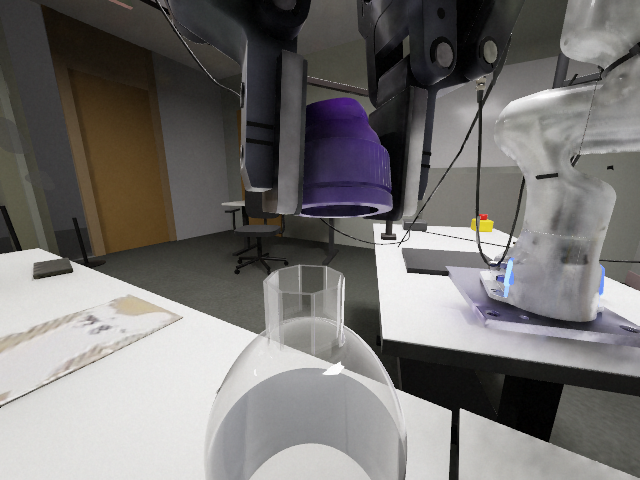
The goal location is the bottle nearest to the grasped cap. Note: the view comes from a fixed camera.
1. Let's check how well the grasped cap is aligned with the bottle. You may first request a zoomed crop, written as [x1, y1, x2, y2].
[200, 50, 510, 360]
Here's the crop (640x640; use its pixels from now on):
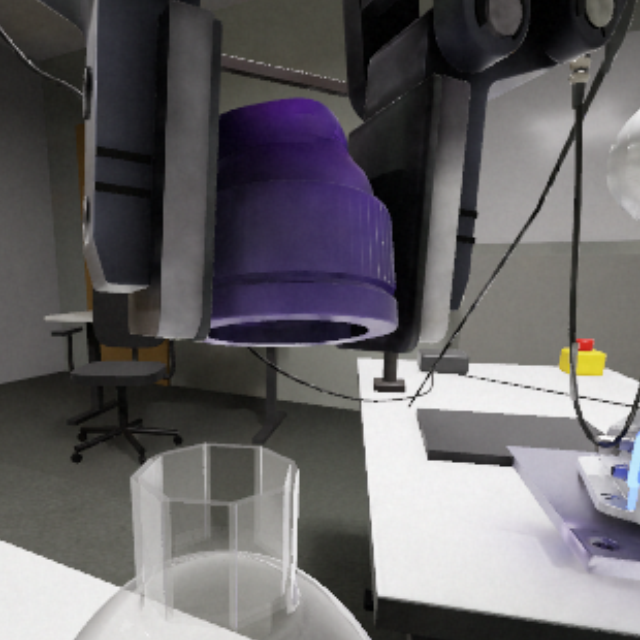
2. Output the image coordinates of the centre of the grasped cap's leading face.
[285, 334]
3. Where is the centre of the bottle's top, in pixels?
[216, 469]
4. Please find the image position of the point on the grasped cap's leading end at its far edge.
[279, 347]
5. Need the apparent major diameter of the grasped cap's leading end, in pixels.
220
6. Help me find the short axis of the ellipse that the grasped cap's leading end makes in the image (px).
31
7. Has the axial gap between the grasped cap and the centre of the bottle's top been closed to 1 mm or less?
No
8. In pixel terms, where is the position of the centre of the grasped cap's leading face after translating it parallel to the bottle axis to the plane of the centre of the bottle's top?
[282, 470]
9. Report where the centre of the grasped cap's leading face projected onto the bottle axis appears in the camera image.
[214, 334]
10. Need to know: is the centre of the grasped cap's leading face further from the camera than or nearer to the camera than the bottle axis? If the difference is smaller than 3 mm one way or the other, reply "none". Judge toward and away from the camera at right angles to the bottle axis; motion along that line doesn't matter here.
none
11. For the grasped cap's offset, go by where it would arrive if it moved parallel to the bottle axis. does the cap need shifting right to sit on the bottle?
no
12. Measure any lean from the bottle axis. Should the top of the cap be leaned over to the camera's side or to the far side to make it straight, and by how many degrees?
To the camera's side, 14.8 degrees.
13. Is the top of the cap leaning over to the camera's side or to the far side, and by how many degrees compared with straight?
To the far side, 14.8 degrees.
